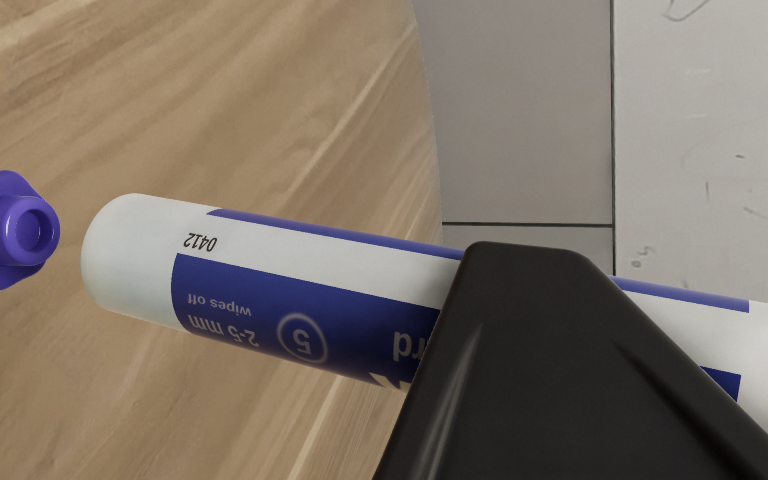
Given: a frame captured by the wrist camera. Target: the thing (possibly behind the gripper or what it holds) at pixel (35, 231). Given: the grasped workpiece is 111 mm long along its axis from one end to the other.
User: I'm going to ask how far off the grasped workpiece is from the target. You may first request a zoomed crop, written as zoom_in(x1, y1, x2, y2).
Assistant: zoom_in(0, 10, 470, 480)
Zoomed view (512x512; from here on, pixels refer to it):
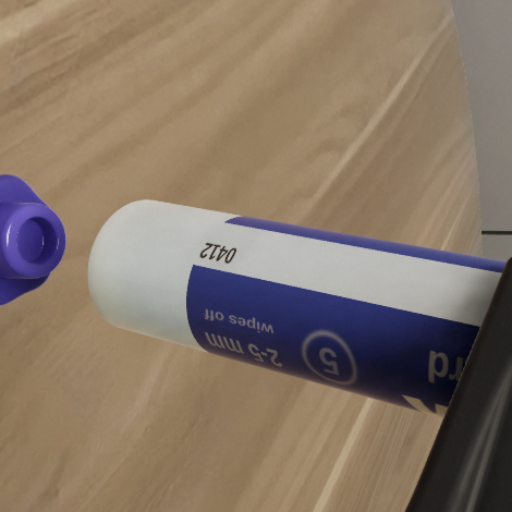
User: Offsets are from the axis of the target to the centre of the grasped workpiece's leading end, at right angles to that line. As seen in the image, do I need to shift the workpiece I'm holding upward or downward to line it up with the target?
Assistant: upward
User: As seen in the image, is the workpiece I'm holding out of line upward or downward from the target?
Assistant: downward
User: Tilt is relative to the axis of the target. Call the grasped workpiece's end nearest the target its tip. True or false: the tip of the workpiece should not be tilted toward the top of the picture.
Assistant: True
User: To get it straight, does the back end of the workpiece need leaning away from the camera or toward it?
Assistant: Away from the camera
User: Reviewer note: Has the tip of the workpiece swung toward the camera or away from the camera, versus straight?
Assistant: The tip has swung 4° away from the camera.
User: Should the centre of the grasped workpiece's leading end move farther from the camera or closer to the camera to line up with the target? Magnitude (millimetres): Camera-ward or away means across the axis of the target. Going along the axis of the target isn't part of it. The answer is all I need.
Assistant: 0.3 mm farther
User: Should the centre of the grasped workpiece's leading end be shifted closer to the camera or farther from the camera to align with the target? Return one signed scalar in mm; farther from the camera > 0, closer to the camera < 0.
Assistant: 0.3
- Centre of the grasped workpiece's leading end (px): x=140, y=264
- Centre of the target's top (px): x=38, y=240
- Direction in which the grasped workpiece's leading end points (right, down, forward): [-0.89, -0.16, 0.42]
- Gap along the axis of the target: 18.8 mm
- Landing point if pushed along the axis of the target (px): x=35, y=260
